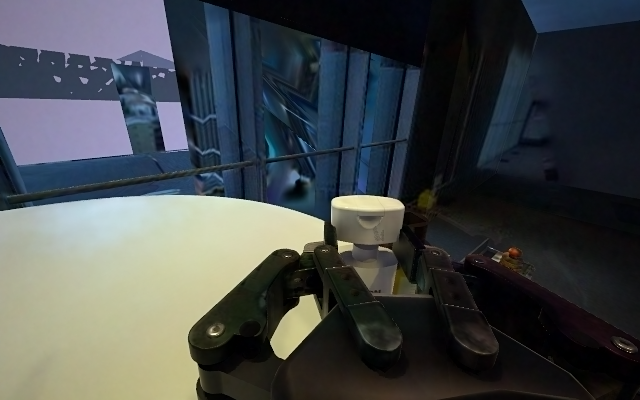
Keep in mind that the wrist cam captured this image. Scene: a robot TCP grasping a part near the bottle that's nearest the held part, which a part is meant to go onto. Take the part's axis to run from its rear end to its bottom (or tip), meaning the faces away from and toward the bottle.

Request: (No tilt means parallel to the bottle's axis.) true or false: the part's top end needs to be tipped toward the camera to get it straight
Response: true
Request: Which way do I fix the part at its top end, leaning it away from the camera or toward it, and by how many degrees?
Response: Toward the camera, 3°
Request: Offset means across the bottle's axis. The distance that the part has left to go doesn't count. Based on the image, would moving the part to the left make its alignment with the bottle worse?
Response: Yes
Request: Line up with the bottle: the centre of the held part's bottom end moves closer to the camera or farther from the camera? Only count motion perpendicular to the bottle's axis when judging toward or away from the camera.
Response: Farther
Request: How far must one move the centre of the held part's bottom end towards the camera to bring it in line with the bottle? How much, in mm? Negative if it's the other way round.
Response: -4.2
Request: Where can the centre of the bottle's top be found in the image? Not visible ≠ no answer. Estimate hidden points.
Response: (365, 242)
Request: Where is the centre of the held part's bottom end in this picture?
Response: (364, 234)
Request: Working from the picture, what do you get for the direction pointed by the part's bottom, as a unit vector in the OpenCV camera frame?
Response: [-0.02, 0.95, 0.31]
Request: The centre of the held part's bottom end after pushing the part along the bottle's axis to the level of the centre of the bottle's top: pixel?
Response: (363, 245)
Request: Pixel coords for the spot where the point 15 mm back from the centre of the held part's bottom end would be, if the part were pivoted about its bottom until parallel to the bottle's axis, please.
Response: (366, 213)
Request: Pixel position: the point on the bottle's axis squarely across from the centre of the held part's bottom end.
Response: (367, 231)
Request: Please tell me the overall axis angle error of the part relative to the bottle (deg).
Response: 3
